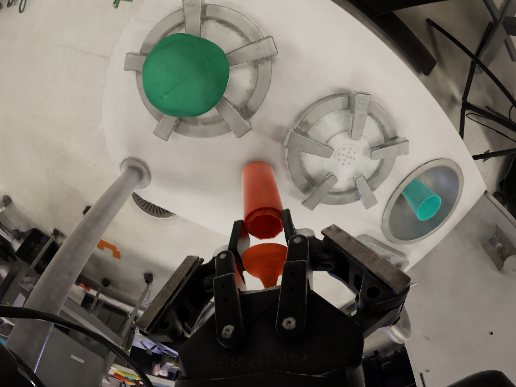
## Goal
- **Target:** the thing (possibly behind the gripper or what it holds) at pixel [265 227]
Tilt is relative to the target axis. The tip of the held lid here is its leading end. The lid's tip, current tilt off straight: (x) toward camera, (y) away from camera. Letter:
x
